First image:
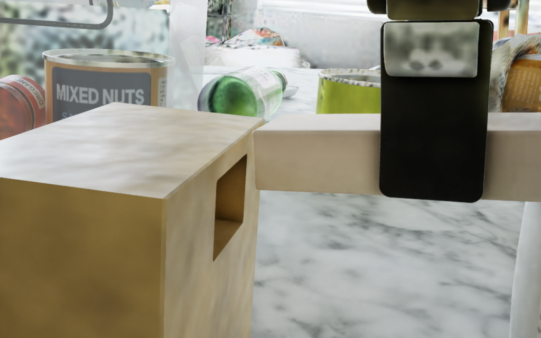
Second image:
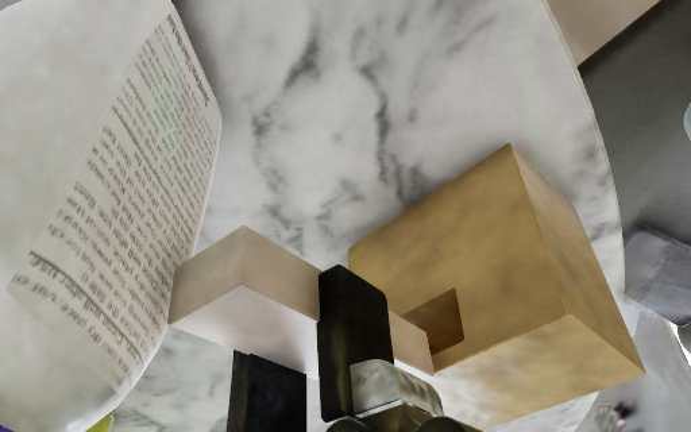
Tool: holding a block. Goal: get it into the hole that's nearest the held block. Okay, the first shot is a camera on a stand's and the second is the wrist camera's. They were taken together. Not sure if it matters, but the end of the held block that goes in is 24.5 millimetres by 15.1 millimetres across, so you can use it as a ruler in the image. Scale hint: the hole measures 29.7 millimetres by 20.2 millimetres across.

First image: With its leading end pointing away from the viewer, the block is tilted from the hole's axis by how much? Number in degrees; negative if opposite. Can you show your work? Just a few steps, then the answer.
If it were straight, the block would be seen about 79° from end-on
It's seen about 71° from end-on
Its tail end leans 79 - 71 = 8° toward the viewer, so its leading end points away from the viewer
Answer: 8
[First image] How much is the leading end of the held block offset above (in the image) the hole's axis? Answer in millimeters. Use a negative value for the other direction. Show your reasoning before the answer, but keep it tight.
Leading end at [268, 149], hole at [231, 203]
Gap along the axis ≈ 7.6 mm
Pushed straight in, it lands at [240, 146]
Its miss has a component of 57.9 px toward the top of the picture
Scale that way ≈ 3.91 px/mm
Offset = 57.9 / 3.91 = 14.8 mm
Answer: 14.8
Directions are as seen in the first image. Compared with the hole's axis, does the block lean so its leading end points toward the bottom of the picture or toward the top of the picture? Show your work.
Leading end at [268, 149]
50 mm back along its center line: [474, 153]
If it were straight, that would be at [471, 173]
The difference has a component of 18.4 px toward the top of the picture
At about 4.23 px/mm, that's 18.4 / 4.23 = 4.3 mm
Its tail end leans asin(4.3 / 50) = 5° that way, so its leading end points toward the bottom of the picture
Answer: Down
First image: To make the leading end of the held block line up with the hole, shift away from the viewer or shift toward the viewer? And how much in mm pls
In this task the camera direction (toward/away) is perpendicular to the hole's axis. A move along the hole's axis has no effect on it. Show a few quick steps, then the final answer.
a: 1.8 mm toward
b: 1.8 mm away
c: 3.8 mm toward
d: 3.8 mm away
The first image: leading end at [268, 149], hole at [231, 203]
The second image: leading end at [398, 366], hole at [423, 330]
Let g be the gap along the axis, d the offset away from the first image's camera, and s the offset downward in the first image
s ≈ -14.8 mm
In the first image it looks 7.7 mm out along the axis: 0.97 g + 0.23 d + 0.01 s = 7.7
In the second image it looks 13.8 mm across the axis (down is positive): 0.5 d - 0.87 s = 13.8
Solving: g = 7.7 mm, d = 1.8 mm
Answer: a
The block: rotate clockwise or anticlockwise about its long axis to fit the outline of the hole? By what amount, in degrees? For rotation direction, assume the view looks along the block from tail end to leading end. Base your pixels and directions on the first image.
0°
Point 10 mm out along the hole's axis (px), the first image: [269, 208]
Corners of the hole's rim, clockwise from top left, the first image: [216, 181], [247, 152], [243, 222], [212, 263]
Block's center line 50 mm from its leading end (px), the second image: [288, 314]
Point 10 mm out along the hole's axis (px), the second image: [404, 318]
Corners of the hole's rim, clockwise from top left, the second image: [389, 321], [455, 286], [465, 340], [392, 373]
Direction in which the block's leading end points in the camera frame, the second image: [0.62, 0.45, 0.64]
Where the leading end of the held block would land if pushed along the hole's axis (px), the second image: [413, 374]
